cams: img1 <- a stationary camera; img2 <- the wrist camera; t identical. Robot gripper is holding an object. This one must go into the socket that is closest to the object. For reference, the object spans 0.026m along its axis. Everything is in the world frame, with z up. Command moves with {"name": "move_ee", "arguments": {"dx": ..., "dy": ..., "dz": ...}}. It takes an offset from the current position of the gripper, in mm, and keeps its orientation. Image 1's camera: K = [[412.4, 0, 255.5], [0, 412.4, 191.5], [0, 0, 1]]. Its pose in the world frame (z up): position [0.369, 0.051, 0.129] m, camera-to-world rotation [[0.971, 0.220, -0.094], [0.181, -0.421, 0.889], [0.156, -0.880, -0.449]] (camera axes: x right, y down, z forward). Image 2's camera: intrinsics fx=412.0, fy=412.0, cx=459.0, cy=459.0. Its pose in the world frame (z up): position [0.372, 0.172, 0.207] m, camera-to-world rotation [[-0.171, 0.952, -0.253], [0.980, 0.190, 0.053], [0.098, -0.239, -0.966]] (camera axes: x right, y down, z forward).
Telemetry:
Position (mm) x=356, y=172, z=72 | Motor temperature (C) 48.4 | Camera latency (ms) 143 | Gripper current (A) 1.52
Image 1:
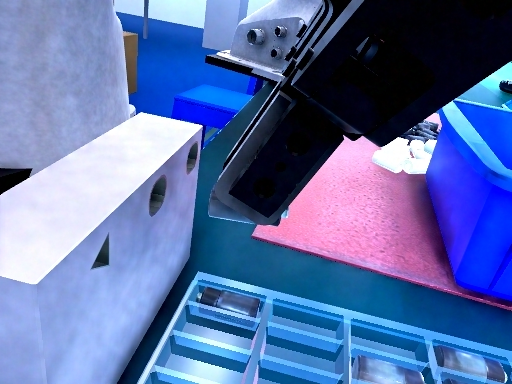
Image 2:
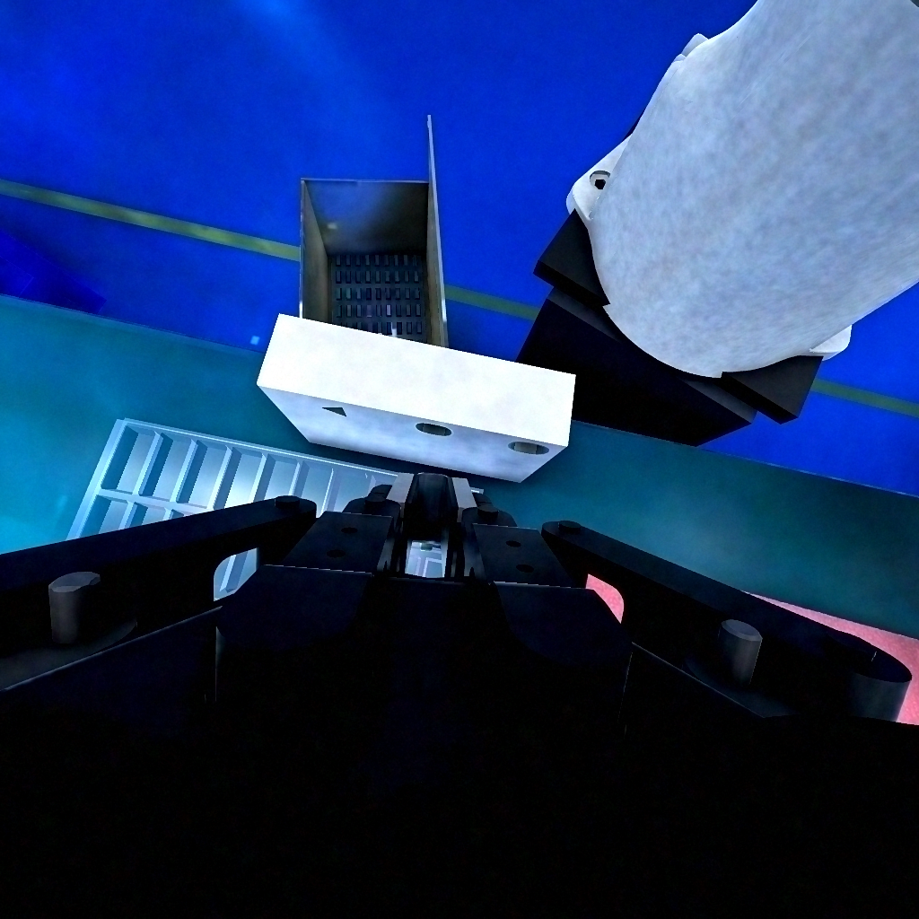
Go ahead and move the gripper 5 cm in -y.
{"name": "move_ee", "arguments": {"dx": 0, "dy": -50, "dz": 0}}
